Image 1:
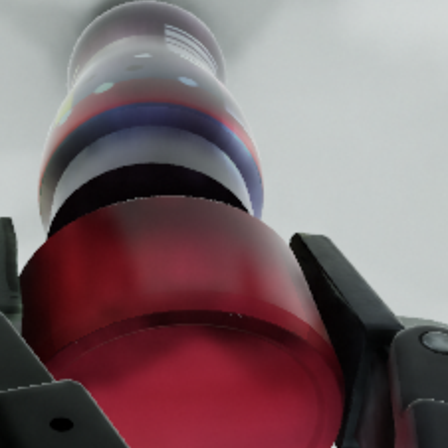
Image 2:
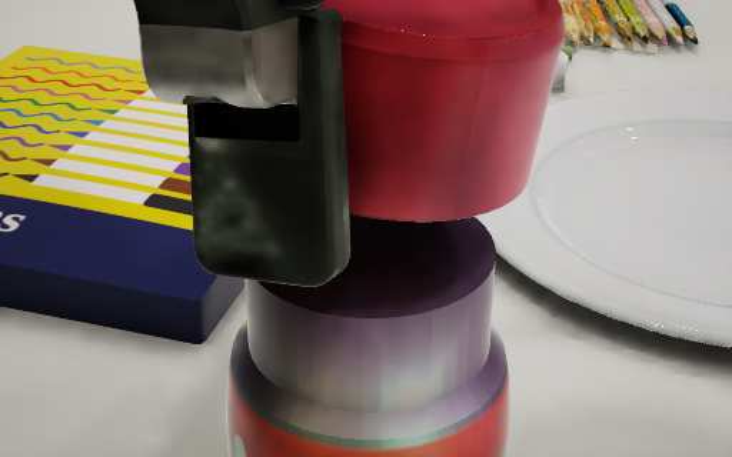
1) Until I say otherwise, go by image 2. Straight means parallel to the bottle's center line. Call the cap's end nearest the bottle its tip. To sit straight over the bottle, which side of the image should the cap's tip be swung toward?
Right
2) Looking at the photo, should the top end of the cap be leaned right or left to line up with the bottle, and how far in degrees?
Left, 8°
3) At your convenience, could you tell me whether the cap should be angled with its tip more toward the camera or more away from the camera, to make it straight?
Away
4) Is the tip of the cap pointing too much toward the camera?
Yes
